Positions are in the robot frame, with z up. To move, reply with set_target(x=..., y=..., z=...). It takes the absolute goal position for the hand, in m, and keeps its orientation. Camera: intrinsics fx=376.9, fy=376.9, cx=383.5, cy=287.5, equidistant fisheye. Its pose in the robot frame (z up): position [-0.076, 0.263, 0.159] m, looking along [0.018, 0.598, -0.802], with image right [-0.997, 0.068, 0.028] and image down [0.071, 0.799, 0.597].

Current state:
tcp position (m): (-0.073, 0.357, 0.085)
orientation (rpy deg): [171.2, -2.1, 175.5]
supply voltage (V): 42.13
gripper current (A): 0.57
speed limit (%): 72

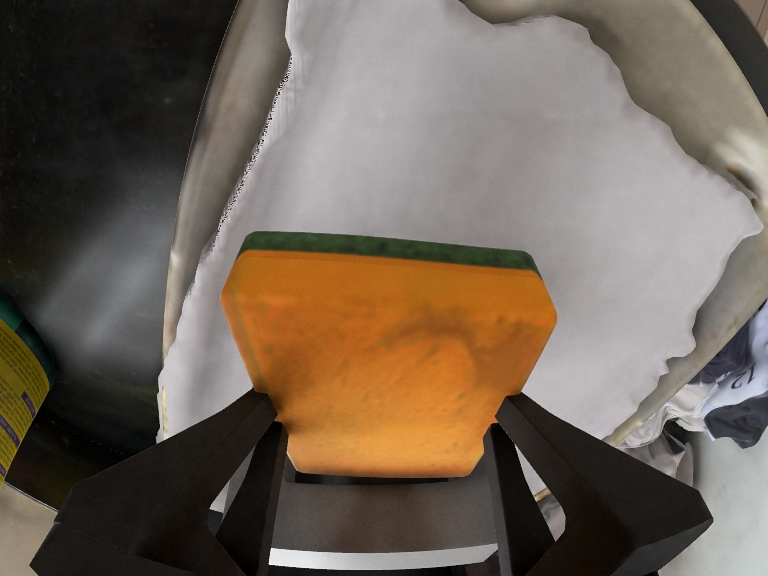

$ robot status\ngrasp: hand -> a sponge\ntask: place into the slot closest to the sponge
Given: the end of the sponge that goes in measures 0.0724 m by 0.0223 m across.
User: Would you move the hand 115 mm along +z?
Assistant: set_target(x=-0.073, y=0.357, z=0.200)
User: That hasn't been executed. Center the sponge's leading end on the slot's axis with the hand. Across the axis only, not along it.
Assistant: set_target(x=-0.068, y=0.357, z=0.084)
